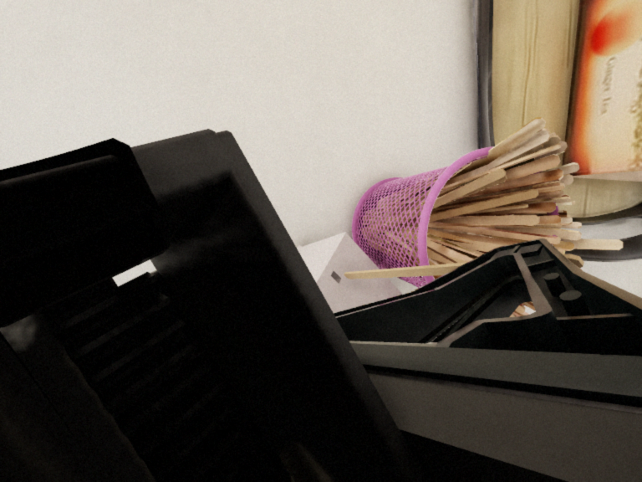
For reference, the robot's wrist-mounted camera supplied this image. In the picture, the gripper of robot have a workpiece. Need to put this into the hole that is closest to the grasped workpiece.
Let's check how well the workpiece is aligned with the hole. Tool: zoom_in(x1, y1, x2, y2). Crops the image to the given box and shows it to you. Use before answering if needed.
zoom_in(310, 220, 410, 320)
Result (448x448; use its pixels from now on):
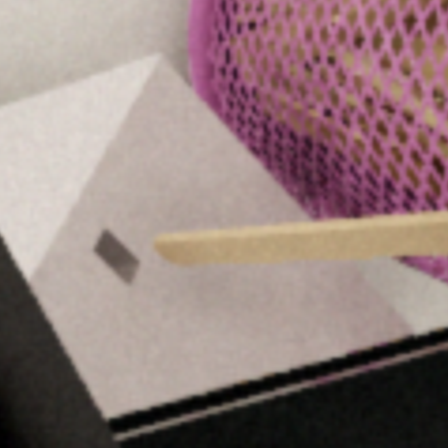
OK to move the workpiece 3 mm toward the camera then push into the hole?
No. Tilt the workpiece's tail end 3° up in the image and 11° away from the camera, pivoting on its leading end. Then make that move, and guide it straight in.
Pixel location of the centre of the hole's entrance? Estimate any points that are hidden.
(117, 256)
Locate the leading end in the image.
(162, 250)
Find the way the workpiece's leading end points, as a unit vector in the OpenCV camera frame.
[-0.46, 0.13, 0.88]
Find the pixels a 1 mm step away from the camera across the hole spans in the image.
6.0
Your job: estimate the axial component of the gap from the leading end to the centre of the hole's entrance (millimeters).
6 mm
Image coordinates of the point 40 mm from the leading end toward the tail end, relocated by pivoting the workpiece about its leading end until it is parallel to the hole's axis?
(423, 205)
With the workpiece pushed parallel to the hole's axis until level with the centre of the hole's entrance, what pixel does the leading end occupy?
(132, 255)
